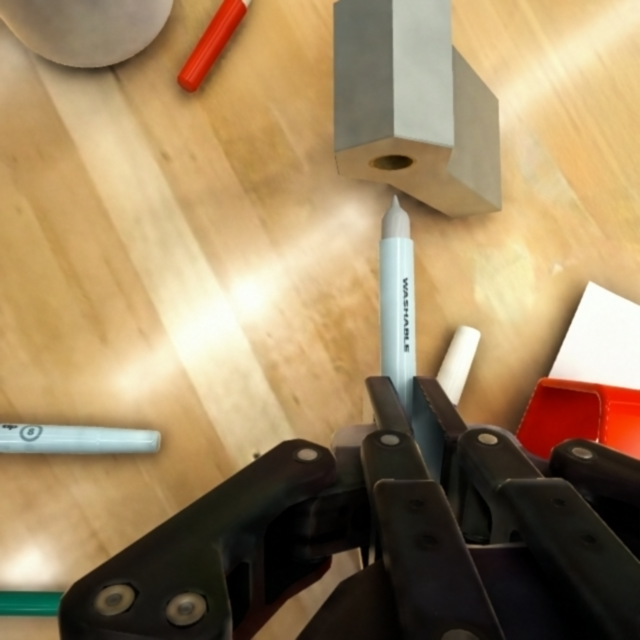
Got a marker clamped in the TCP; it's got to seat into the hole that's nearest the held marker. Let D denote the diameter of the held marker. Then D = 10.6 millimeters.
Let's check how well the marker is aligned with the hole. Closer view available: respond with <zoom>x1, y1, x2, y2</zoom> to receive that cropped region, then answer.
<zoom>260, 130, 500, 370</zoom>
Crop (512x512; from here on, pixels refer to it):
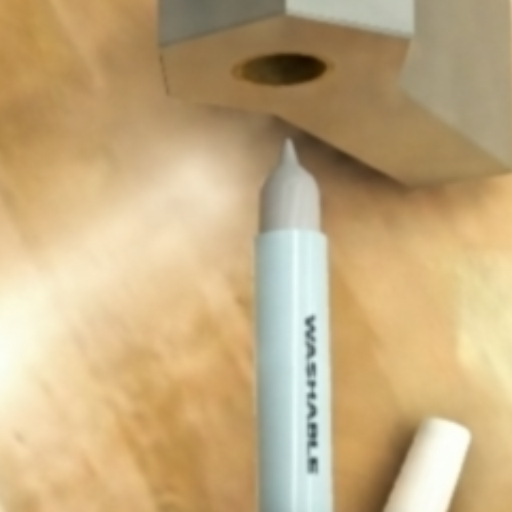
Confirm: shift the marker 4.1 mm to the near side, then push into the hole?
No. Tilt the marker's tail end 2° to the far side, pivoting on its leading end. Then make that move, and guide it straight in.
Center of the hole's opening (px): (282, 70)
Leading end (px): (287, 139)
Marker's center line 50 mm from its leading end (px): (292, 486)
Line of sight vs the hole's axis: 69°
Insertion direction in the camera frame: [0.00, -1.00, 0.09]
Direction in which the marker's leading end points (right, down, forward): [0.00, -0.99, 0.13]
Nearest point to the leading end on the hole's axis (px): (283, 130)
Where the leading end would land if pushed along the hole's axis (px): (286, 80)
